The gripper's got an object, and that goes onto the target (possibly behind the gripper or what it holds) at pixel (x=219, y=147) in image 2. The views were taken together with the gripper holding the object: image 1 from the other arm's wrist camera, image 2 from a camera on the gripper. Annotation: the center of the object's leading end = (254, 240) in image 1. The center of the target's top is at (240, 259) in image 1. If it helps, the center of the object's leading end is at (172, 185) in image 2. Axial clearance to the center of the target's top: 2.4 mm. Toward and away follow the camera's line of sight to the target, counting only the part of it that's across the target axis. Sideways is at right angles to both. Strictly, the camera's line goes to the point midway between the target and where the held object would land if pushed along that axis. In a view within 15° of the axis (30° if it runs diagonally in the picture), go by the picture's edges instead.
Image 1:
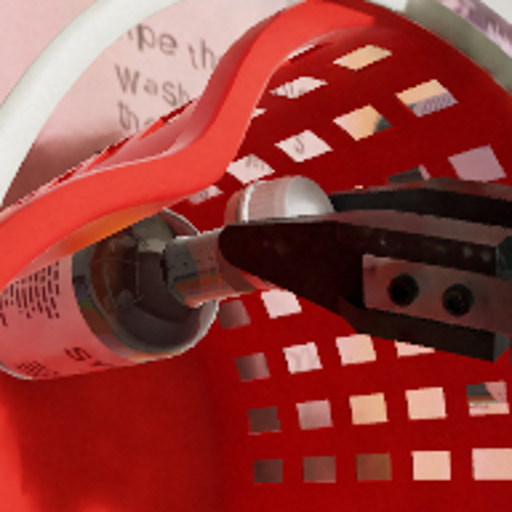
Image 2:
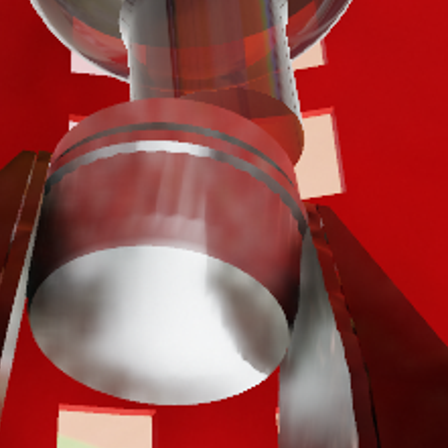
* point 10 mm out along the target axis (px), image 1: (275, 251)
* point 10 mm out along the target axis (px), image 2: (230, 240)
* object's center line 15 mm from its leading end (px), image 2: (158, 329)
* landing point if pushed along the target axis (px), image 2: (170, 164)
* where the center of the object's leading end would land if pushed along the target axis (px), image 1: (246, 242)
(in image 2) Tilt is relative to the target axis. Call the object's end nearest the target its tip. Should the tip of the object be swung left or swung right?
It should be swung left.
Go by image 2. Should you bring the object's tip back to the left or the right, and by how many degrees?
The left, 8.0°
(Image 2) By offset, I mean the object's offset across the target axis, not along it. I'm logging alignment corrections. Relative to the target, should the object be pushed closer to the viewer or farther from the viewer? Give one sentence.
It should be pushed closer to the viewer.
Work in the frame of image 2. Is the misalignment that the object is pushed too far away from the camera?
Yes
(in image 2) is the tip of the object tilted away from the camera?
yes
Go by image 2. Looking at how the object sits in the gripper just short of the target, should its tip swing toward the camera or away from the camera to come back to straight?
Its tip should swing 2.4° toward the camera.
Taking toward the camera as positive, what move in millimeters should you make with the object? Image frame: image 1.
3 mm
